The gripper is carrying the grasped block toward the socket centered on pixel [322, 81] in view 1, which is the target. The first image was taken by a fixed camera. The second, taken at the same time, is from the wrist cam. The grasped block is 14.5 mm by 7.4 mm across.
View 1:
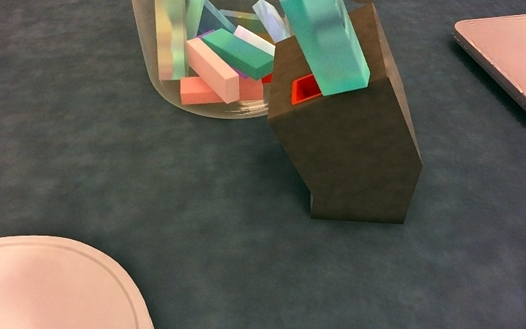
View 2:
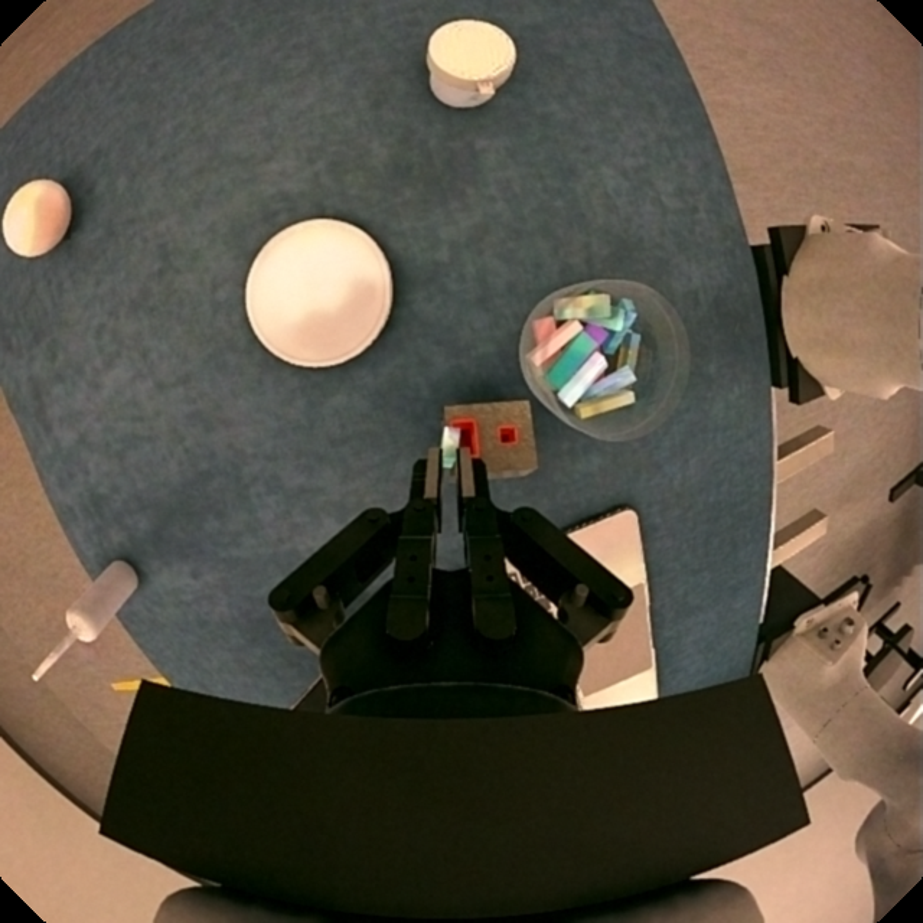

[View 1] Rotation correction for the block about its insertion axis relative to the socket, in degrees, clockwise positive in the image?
-12
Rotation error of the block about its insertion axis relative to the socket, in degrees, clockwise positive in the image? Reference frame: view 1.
+12
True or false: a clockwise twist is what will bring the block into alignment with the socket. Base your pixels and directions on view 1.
False
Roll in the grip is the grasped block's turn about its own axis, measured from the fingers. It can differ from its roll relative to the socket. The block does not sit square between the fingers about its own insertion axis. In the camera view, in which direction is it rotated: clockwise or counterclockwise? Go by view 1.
Clockwise
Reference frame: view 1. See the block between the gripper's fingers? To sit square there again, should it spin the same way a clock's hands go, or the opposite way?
It should spin the opposite way to a clock's hands, by 7°.
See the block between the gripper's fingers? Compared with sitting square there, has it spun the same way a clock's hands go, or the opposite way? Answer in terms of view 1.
It has spun the same way as a clock's hands, by 7°.
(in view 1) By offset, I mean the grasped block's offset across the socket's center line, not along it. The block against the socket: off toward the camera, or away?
toward the camera
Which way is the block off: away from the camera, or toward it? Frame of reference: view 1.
toward
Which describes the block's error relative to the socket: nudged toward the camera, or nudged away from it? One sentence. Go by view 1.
It's nudged toward the camera.
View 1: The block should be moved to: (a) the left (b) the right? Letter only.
a
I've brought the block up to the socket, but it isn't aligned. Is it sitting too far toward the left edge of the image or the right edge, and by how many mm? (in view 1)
The right edge, 6.4 mm
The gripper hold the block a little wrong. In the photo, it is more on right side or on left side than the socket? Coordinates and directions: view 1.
Right side
